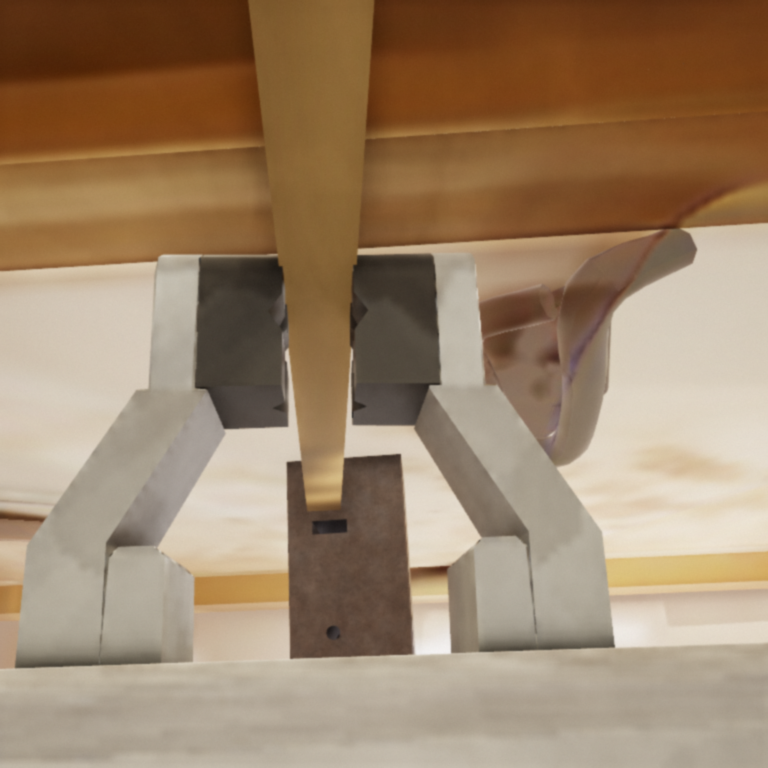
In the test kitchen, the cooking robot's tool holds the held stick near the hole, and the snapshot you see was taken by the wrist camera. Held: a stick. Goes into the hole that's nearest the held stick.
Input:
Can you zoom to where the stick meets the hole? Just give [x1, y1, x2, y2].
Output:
[280, 450, 380, 550]
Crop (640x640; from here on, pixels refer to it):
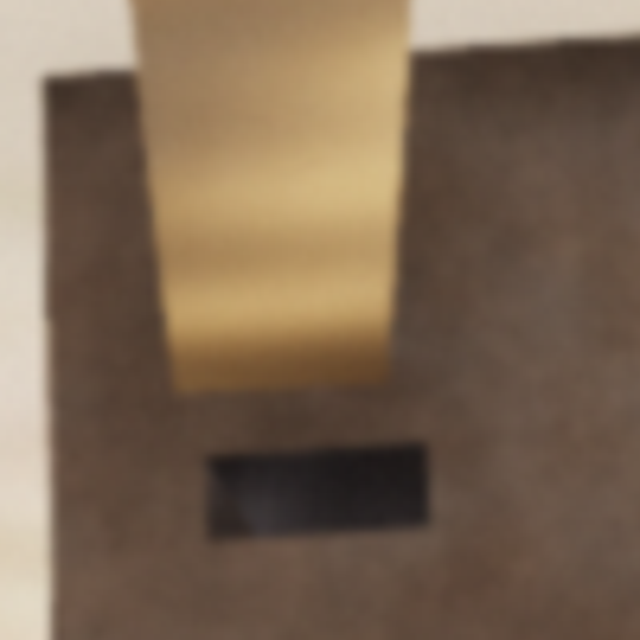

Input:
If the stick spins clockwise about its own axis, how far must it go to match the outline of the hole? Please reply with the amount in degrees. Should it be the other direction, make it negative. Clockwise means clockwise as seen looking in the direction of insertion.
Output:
-0.1

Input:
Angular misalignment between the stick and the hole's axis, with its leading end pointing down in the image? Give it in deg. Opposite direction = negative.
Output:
-0.6

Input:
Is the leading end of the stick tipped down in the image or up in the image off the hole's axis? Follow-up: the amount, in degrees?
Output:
0.6° up

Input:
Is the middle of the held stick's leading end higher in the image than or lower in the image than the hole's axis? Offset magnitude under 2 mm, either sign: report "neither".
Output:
Higher

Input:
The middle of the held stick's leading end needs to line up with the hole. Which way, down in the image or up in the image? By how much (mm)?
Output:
4 mm down

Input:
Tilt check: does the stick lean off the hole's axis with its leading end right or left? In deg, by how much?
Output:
6.3° left

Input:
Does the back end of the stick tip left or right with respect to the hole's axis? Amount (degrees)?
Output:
6.3° right

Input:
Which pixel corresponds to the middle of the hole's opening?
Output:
(317, 492)

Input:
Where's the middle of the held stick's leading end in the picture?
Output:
(279, 353)

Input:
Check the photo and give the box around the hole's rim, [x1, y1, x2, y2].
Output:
[205, 442, 430, 542]

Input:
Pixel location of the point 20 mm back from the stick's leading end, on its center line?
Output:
(277, 249)

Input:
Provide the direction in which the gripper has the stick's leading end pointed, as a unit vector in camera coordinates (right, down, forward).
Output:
[-0.06, 0.33, 0.94]

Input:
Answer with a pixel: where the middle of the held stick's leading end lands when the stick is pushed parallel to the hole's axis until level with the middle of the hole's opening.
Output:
(301, 394)

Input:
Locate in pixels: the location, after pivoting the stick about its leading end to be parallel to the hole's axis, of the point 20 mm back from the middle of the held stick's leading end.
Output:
(220, 243)

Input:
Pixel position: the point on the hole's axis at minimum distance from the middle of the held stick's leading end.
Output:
(295, 454)
